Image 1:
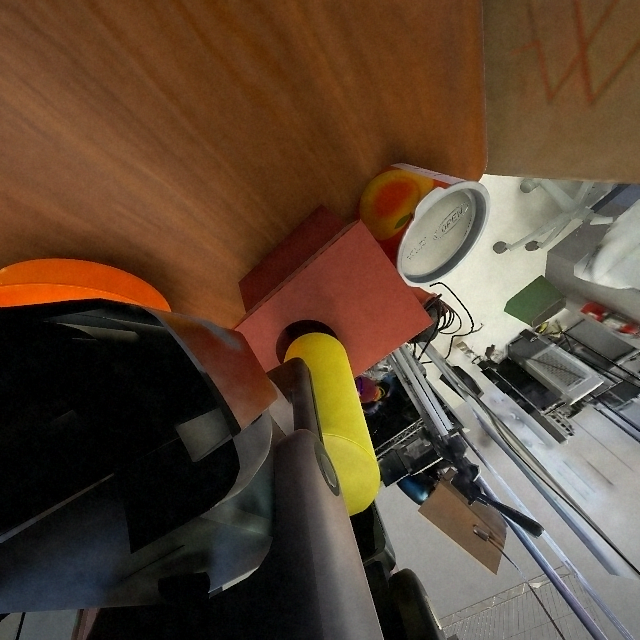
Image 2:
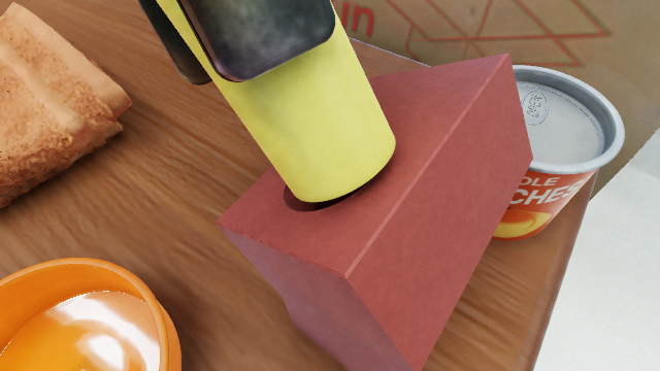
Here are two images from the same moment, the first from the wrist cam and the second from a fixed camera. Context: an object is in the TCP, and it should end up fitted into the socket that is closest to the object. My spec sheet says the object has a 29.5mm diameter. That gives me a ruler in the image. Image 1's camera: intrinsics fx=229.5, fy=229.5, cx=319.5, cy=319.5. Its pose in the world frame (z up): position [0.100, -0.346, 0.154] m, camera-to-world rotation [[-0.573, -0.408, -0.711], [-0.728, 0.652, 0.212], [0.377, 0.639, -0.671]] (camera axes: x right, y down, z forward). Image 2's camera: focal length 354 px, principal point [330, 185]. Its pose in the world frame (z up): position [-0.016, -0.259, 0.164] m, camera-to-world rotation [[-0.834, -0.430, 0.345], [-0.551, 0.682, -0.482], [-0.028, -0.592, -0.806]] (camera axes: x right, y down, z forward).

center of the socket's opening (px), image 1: [308, 350]
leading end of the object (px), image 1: [316, 361]
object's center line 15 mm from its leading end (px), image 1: [316, 378]
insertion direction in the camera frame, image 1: [-0.02, -0.33, 0.94]
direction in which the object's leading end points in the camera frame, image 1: [-0.02, -0.31, 0.95]
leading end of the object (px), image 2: [342, 163]
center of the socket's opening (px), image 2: [331, 170]
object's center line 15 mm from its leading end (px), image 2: [313, 114]
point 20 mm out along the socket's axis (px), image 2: [294, 109]
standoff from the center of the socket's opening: 3.0 mm
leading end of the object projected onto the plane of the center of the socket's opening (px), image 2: [347, 171]
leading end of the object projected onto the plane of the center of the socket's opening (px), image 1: [316, 358]
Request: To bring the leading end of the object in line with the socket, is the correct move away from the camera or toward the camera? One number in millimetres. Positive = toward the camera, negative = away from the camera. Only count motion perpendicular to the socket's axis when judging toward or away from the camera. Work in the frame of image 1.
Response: 4.2
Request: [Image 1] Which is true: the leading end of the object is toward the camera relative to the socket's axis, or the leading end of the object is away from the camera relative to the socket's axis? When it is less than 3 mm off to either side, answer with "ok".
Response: away
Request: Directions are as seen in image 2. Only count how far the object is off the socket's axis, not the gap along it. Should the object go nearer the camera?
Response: No
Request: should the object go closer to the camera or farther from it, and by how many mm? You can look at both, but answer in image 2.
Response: farther from the camera, 4.8 mm
